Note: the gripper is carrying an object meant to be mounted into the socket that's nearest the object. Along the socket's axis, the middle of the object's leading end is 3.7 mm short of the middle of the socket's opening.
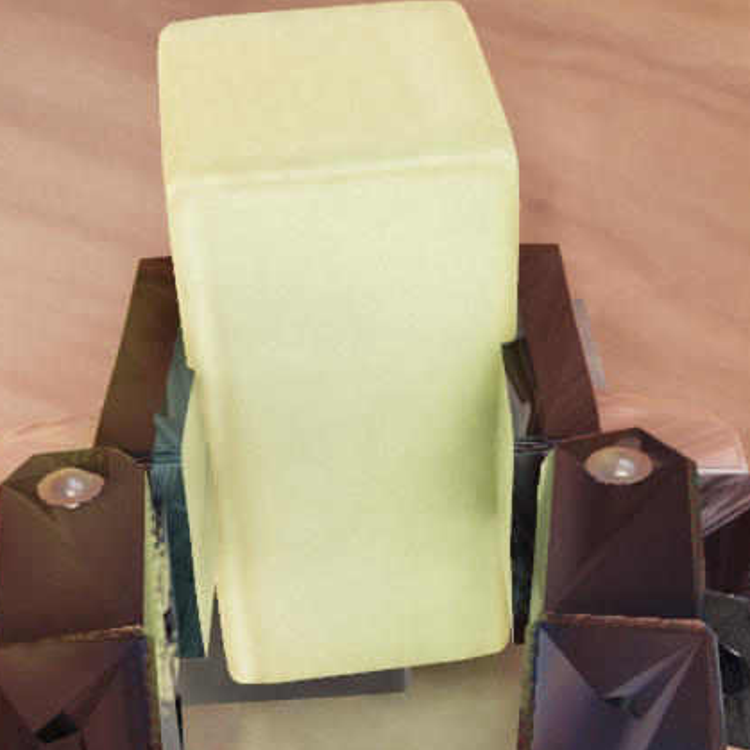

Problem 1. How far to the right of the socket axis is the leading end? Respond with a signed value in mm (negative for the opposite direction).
+9.7

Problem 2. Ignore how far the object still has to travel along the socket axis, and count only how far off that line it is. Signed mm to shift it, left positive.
9.7 mm

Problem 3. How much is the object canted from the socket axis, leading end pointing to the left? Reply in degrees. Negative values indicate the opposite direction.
0

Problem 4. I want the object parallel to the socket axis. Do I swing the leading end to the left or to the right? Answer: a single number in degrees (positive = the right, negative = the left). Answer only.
0

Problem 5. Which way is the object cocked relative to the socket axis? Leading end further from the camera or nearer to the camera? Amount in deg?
7 degrees further

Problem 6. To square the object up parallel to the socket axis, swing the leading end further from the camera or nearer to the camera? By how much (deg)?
7 degrees nearer

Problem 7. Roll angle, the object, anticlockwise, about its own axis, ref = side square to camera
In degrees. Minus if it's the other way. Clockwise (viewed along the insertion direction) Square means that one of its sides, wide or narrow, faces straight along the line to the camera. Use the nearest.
+4

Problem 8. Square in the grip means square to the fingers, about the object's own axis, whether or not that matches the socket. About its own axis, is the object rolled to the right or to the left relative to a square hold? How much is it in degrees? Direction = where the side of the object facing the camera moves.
6 degrees right

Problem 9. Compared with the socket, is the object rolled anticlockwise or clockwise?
Anticlockwise

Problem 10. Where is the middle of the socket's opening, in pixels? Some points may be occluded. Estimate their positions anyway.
x=269, y=603

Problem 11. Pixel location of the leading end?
x=356, y=573

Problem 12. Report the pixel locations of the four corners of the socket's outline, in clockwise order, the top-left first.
x=144, y=526, x=398, y=511, x=412, y=692, x=119, y=710

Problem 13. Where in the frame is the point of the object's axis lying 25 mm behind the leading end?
x=345, y=396

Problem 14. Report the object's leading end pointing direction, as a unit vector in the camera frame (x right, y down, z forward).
[0.02, 0.79, 0.61]

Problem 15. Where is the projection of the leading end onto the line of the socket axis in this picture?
x=266, y=577

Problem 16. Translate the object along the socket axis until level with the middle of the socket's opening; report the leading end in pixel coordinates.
x=357, y=599

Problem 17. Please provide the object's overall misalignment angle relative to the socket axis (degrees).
7
